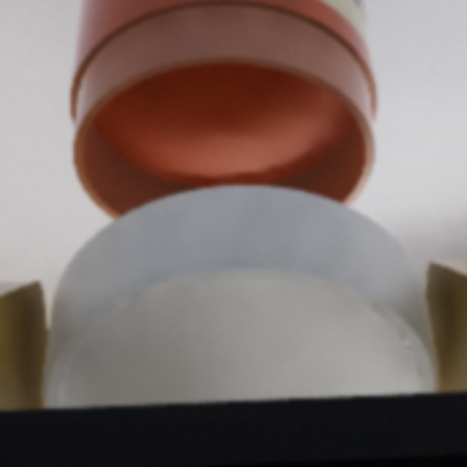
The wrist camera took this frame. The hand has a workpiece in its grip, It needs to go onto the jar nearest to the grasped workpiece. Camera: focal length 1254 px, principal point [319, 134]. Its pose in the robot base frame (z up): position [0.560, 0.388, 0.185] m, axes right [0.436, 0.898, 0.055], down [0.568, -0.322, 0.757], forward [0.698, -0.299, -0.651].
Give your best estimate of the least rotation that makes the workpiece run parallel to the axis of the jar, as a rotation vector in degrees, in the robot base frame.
[5, 8, 0]
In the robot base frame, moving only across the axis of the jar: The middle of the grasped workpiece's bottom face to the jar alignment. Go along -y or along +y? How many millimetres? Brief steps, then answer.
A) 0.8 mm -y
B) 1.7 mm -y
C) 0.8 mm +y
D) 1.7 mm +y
Move right ≈ -2.1 mm, along [0.48, 0.88, 0.00]
Move farther from the camera ≈ -0.4 mm, along [0.88, -0.48, 0.00]
y: -2.1 × 0.88 + -0.4 × -0.48 = -1.7 mm
Answer: B
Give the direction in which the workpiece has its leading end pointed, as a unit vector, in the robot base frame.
[0.15, -0.09, -0.99]
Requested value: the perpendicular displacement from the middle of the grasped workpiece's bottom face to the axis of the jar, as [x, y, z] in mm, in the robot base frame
[-1.4, -1.6, 0.0]
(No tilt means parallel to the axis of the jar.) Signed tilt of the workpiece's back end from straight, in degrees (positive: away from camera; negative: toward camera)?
-10°
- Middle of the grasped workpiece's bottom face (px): [241, 322]
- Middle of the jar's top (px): [225, 161]
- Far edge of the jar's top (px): [227, 249]
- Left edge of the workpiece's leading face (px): [52, 327]
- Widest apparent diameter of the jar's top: 304 px
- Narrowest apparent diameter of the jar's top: 193 px
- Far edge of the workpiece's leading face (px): [242, 437]
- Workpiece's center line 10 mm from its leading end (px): [242, 376]
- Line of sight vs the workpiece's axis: 48 degrees
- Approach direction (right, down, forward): [-0.05, -0.76, 0.65]
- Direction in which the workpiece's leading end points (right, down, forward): [-0.07, -0.63, 0.77]
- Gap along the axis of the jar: 30.1 mm
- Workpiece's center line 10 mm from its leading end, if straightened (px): [242, 383]
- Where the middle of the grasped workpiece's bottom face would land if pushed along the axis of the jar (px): [238, 163]
